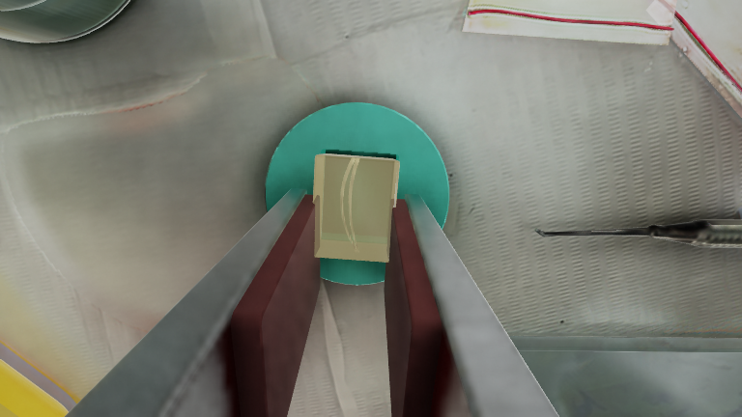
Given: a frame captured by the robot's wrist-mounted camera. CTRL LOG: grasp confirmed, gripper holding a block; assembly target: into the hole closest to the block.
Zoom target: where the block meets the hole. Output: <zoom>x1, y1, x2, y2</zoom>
<zoom>270, 90, 470, 290</zoom>
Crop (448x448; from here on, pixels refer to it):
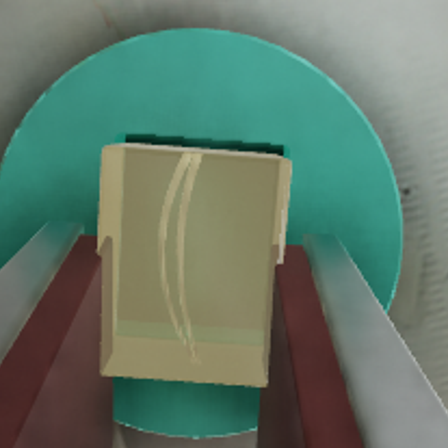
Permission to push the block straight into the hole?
Yes. It's lined up and straight, so guide it straight in.
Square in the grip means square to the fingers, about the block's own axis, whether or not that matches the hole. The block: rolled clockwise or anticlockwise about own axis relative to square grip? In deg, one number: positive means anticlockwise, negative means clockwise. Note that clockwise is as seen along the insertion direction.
-2
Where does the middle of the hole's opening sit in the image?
(195, 244)
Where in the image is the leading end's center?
(195, 246)
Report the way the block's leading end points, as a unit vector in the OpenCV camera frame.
[0.00, -0.17, 0.98]
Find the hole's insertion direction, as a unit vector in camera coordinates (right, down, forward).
[0.00, -0.19, 0.98]
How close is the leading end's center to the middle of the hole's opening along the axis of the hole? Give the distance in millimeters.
Can't tell exactly when looking along the axis: probably 0 to 6 mm. A side view would help.
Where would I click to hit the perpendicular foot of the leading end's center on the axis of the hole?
(194, 248)
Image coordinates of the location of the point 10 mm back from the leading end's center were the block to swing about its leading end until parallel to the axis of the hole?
(191, 264)
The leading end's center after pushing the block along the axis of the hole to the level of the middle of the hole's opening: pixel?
(196, 242)
